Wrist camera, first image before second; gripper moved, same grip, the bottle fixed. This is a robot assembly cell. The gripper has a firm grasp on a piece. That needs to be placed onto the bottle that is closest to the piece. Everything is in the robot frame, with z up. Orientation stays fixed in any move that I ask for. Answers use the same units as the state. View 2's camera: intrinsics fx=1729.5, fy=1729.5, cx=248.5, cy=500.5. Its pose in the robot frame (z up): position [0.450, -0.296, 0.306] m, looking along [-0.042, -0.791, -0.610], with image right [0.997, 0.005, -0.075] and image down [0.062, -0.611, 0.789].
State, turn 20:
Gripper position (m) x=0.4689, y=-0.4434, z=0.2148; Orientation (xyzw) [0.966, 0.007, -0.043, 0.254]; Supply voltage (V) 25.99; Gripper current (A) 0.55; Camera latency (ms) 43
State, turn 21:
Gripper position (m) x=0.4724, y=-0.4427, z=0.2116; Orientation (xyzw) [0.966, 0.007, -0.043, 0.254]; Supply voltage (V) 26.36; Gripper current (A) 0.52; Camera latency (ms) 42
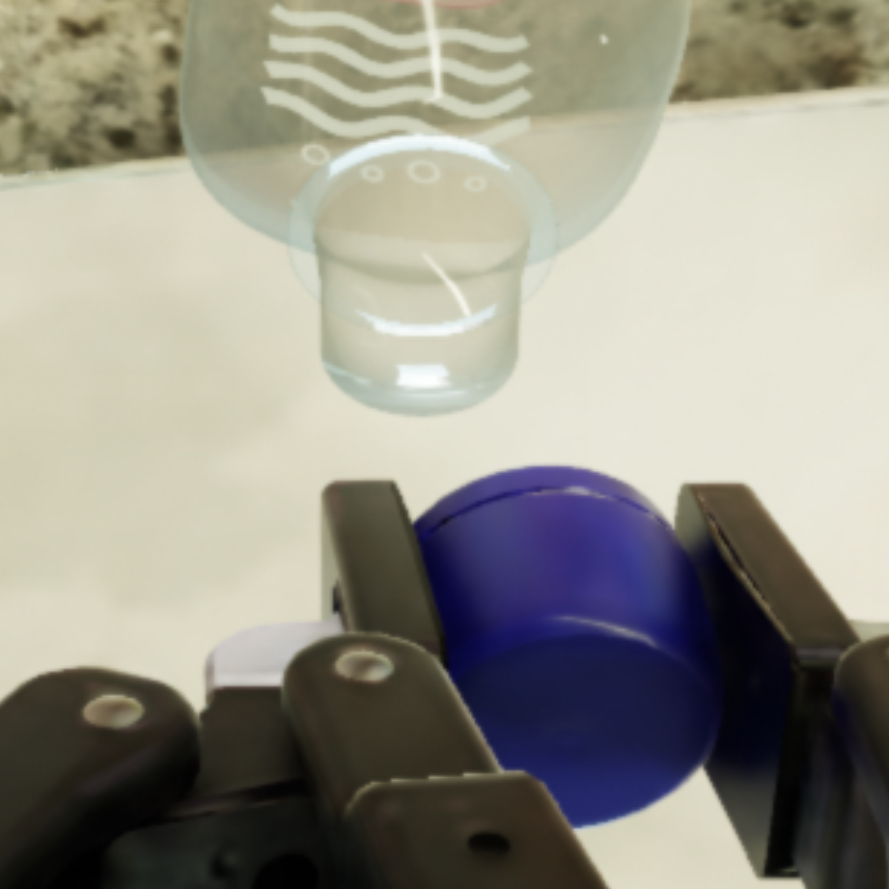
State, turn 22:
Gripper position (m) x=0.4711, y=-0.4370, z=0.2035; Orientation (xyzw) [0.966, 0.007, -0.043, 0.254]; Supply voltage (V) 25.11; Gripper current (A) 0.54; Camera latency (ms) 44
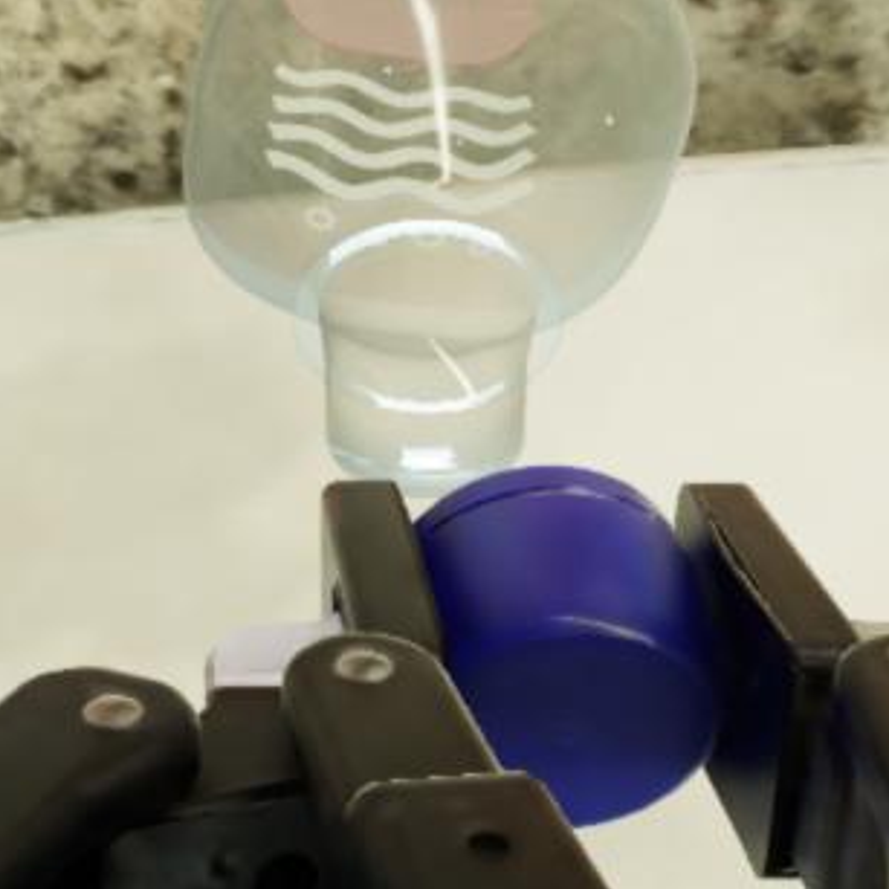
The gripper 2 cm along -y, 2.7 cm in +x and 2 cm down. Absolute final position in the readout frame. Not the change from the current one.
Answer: x=0.4981, y=-0.4570, z=0.1835

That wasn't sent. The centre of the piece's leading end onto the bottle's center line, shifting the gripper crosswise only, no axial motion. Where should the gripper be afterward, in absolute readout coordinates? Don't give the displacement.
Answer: x=0.4616, y=-0.4528, z=0.2035
